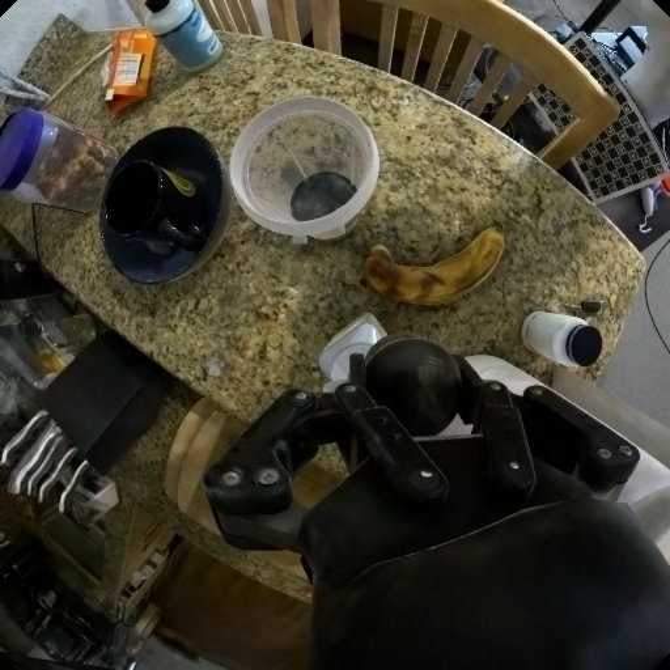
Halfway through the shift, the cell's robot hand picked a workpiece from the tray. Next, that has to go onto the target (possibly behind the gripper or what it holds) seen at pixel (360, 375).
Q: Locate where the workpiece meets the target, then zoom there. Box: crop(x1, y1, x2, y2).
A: crop(310, 270, 530, 490)
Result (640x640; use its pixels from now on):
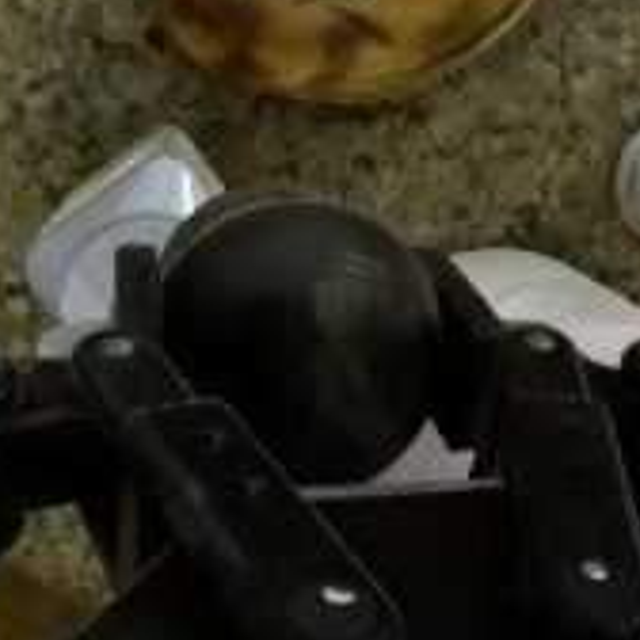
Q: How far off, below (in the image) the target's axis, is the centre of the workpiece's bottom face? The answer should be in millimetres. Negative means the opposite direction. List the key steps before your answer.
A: Leading end at (267, 299), target at (146, 309)
Gap along the axis ≈ 36.9 mm
Pushed straight on, it lands at (251, 258)
Its miss has a component of 52.4 px toward the top of the picture
Scale that way ≈ 4.09 px/mm
Offset = 52.4 / 4.09 = 12.8 mm
Answer: -12.8
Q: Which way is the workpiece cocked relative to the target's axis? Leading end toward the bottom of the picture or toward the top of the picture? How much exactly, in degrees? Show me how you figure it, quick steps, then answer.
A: Leading end at (267, 299)
30 mm back along its center line: (297, 359)
If it were straight, that would be at (285, 345)
The difference has a component of 13.7 px toward the bottom of the picture
At about 5.71 px/mm, that's 13.7 / 5.71 = 2.4 mm
Its tail end leans asin(2.4 / 30) = 5° that way, so its leading end points toward the top of the picture
Answer: 5° up
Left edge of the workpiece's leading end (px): (147, 300)
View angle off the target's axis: 16°
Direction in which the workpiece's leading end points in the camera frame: [0.03, -0.22, 0.97]
